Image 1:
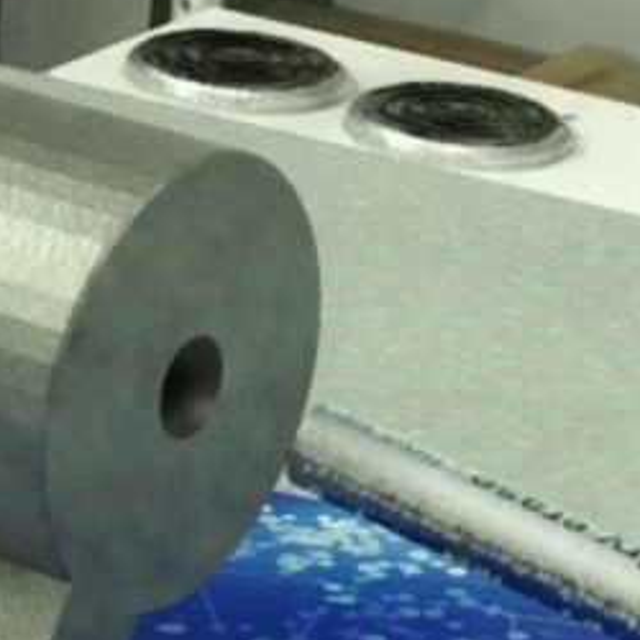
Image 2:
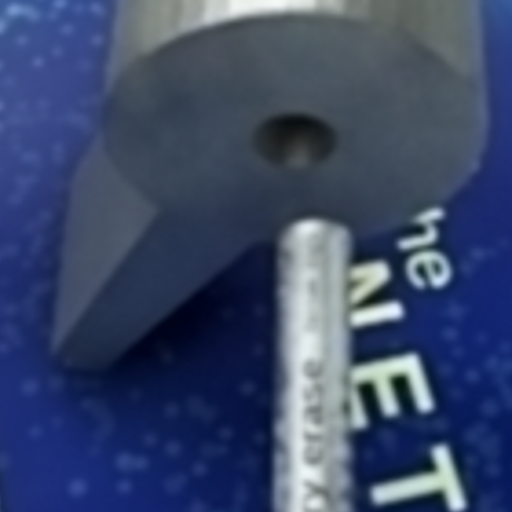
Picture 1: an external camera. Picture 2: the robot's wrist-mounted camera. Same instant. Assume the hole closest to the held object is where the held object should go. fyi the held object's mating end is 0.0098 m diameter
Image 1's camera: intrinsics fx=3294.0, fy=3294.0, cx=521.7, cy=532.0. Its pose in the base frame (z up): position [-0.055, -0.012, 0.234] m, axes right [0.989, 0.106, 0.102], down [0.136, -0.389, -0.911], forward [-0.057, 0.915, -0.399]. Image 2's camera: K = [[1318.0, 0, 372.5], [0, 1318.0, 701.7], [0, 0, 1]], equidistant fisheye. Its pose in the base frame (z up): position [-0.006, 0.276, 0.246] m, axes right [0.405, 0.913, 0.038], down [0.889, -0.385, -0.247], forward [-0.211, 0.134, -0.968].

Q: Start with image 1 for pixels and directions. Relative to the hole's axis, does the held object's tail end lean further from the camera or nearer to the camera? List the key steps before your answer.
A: If it were straight, the held object would be seen about 61° from end-on
It's seen about 65° from end-on
Its tail end leans 65 - 61 = 4° further from the camera, so its leading end points nearer to the camera
So: Further
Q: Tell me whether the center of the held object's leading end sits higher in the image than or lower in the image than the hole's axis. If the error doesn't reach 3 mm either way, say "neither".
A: neither
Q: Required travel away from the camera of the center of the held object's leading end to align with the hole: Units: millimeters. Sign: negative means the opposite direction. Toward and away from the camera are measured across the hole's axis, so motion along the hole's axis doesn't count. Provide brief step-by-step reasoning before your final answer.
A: Image 1: leading end at (308, 441), hole at (191, 387)
Image 2: leading end at (314, 234), hole at (294, 140)
Let g be the gap along the axis, d the offset away from image 1's camera, and s the offset downward in image 1
s ≈ 1.7 mm
In image 1 it looks 13.7 mm out along the axis: 0.86 g + 0.51 d = 13.7
In image 2 it looks 3.1 mm across the axis (right is positive): 0.92 d - 0.4 s = 3.1
Solving: g = 13.5 mm, d = 4.1 mm
So: -4.1
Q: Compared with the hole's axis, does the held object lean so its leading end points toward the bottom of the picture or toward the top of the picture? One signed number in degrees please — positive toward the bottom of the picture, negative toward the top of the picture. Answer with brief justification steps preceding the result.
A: Leading end at (308, 441)
30 mm back along its center line: (543, 553)
If it were straight, that would be at (549, 519)
The difference has a component of 34.3 px toward the bottom of the picture
At about 9.57 px/mm, that's 34.3 / 9.57 = 3.6 mm
Its tail end leans asin(3.6 / 30) = 7° that way, so its leading end points toward the top of the picture
So: -7
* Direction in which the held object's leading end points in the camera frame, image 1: [-0.85, -0.40, 0.35]
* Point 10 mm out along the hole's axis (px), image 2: (292, 198)
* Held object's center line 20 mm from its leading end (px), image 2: (314, 372)
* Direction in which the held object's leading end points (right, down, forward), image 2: [-0.01, -0.99, 0.11]
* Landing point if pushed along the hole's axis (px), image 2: (316, 155)
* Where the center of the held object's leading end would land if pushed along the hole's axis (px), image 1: (205, 409)
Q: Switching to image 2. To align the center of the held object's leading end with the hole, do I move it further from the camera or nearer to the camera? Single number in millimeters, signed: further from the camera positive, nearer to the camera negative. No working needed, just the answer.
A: -3.3
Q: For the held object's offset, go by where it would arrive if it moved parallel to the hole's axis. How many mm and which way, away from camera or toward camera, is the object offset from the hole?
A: 3.3 mm away from the camera.
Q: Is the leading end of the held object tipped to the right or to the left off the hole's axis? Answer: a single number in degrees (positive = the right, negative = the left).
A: -1
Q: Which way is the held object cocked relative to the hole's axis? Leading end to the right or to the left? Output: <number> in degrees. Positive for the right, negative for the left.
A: -1
